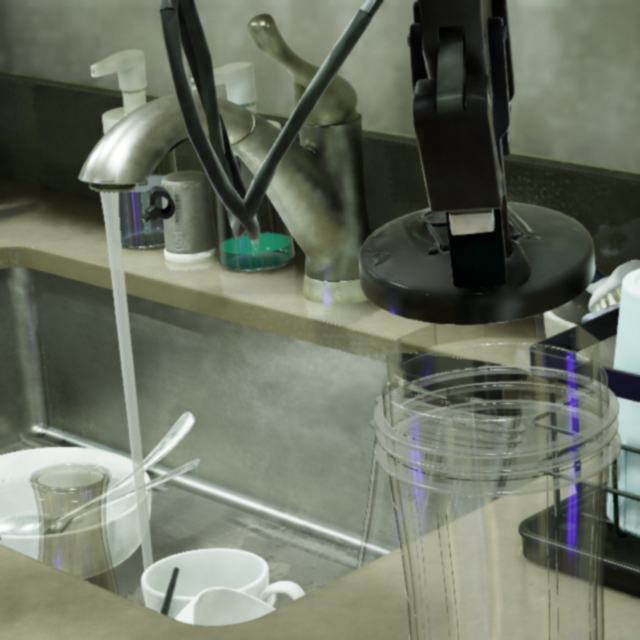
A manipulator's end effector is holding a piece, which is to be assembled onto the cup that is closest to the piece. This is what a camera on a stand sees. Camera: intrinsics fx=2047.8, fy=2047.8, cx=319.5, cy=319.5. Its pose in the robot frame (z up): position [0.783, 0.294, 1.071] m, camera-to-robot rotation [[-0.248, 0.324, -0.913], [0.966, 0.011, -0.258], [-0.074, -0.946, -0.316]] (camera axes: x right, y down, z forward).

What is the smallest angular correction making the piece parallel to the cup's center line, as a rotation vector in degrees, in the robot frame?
[1, -7, 0]
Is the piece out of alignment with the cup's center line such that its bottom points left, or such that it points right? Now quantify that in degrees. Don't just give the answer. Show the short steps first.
Bottom at [476, 274]
10 mm back along its center line: [475, 252]
If it were straight, that would be at [475, 251]
The difference has a component of 0.1 px left
At about 2.42 px/mm, that's 0.1 / 2.42 = 0.0 mm
Its tail end leans asin(0.0 / 10) = 0° that way
So: 0°
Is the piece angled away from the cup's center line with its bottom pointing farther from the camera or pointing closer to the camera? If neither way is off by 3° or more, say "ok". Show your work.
If it were straight, the piece would be seen about 73° from end-on
It's seen about 66° from end-on
Its tail end leans 73 - 66 = 7° closer to the camera, so its bottom points farther from the camera
So: farther
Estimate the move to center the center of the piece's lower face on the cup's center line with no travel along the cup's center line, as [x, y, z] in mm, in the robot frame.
[4.2, 5.9, 0.0]
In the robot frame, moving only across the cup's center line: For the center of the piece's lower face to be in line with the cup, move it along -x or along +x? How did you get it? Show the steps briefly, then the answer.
Move right ≈ 5.0 mm, along [-0.19, 0.98, 0.00]
Move farther from the camera ≈ -5.3 mm, along [-0.98, -0.19, 0.00]
x: 5.0 × -0.19 + -5.3 × -0.98 = 4.2 mm
So: +x
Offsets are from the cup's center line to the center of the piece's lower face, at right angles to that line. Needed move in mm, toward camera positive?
5.3 mm
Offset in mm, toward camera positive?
-5.3 mm
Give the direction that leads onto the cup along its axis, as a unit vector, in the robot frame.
[0.00, 0.00, -1.00]
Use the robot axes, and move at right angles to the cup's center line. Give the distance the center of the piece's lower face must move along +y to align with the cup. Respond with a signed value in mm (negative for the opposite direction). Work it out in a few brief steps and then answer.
Move right ≈ 5.0 mm, along [-0.19, 0.98, 0.00]
Move farther from the camera ≈ -5.3 mm, along [-0.98, -0.19, 0.00]
y: 5.0 × 0.98 + -5.3 × -0.19 = 5.9 mm
So: +5.9
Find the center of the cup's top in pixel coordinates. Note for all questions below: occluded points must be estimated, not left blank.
[492, 348]
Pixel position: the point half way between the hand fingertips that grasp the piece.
[482, 264]
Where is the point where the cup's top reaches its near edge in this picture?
[495, 385]
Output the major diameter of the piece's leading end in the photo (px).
235
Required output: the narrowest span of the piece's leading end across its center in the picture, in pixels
97
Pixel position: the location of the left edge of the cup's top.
[387, 353]
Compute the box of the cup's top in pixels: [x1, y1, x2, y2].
[387, 315, 598, 385]
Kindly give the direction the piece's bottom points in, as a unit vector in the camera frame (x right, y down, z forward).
[0.09, 0.90, 0.43]
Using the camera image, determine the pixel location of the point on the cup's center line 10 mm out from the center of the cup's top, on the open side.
[491, 326]
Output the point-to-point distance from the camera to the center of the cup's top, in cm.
85.9 cm
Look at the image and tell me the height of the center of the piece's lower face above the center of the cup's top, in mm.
31.3
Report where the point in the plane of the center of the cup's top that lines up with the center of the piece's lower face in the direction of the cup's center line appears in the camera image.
[480, 345]
